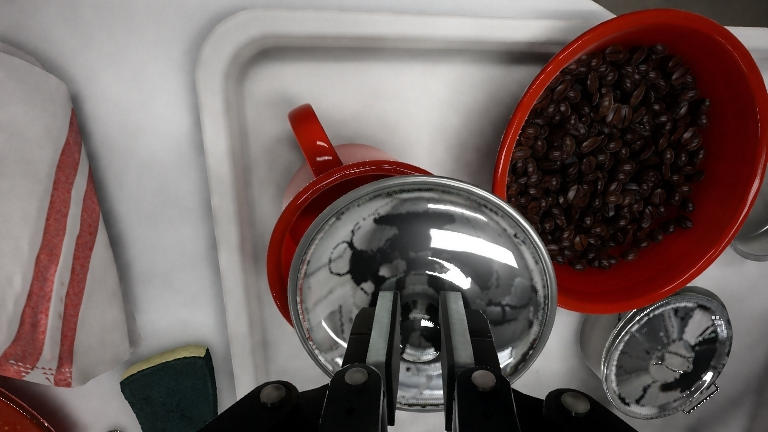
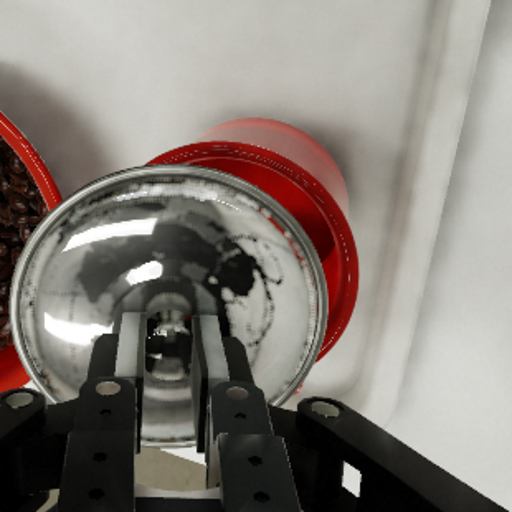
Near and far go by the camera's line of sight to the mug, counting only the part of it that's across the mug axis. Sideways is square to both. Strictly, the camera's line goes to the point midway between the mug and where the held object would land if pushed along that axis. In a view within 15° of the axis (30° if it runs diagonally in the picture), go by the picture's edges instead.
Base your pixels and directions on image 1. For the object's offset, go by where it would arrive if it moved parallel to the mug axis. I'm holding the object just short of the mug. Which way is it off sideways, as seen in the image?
Right.

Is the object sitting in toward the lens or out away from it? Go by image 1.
out

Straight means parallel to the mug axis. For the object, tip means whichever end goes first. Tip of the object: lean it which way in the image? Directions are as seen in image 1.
Left

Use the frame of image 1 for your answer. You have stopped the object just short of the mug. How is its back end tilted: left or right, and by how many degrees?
Left, 15°
